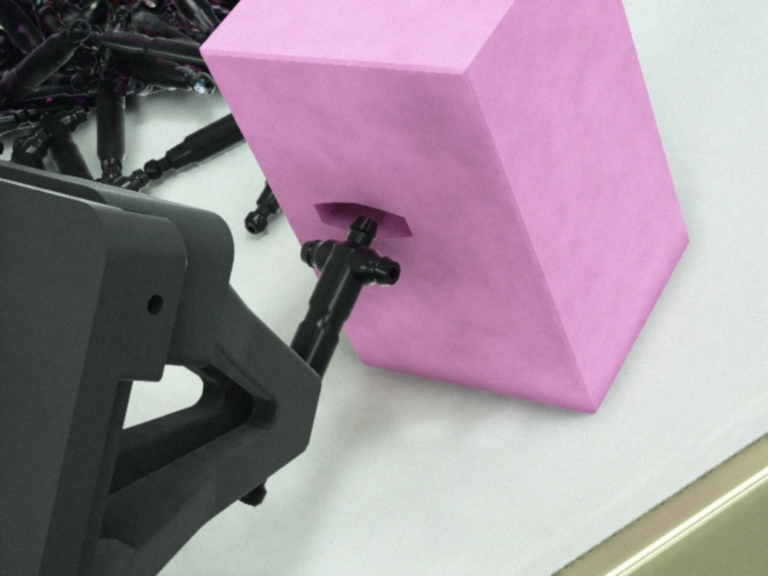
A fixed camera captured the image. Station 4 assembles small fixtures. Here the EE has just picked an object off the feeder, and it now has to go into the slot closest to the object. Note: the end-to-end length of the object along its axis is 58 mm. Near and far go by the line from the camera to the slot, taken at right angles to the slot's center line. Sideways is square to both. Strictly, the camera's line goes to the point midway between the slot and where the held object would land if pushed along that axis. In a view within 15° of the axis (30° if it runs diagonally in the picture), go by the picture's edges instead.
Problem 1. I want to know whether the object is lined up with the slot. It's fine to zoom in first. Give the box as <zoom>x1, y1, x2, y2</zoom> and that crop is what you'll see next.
<zoom>150, 126, 600, 576</zoom>
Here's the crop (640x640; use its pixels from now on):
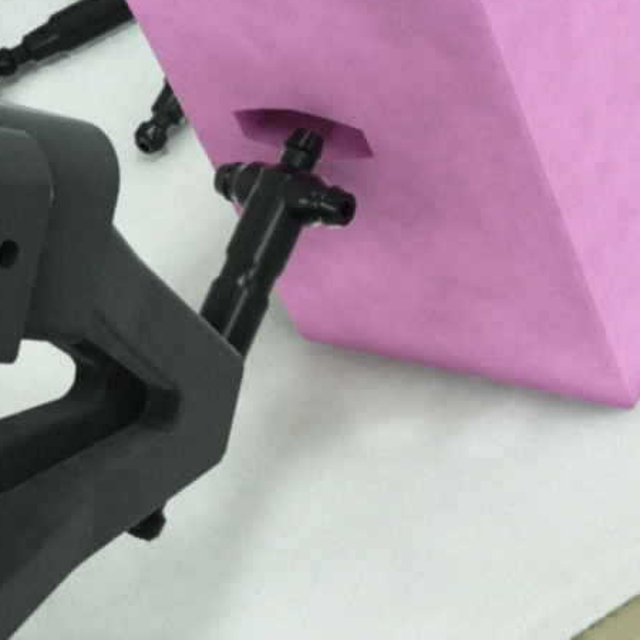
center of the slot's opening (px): (302, 133)
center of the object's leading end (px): (309, 135)
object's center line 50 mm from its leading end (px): (160, 479)
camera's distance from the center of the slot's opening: 29.2 cm
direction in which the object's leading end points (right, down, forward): [0.38, -0.90, 0.20]
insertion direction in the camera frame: [0.48, -0.71, 0.51]
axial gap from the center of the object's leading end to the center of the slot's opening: 2.1 mm
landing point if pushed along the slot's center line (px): (316, 124)
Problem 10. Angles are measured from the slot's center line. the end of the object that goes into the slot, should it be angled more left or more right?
right
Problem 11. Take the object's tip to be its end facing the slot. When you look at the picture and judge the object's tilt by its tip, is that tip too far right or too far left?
The tip is too far left.
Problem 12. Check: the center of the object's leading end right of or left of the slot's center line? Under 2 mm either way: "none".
none
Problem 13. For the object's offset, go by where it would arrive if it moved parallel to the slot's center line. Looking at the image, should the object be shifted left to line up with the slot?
Yes
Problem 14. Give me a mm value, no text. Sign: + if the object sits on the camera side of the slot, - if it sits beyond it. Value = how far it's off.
4.1
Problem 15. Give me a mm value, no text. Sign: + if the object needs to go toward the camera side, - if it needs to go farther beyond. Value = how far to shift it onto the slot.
-4.1
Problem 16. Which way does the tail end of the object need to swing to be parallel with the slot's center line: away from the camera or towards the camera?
towards
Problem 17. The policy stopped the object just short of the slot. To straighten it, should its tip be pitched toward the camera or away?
Its tip should be pitched away from the camera.
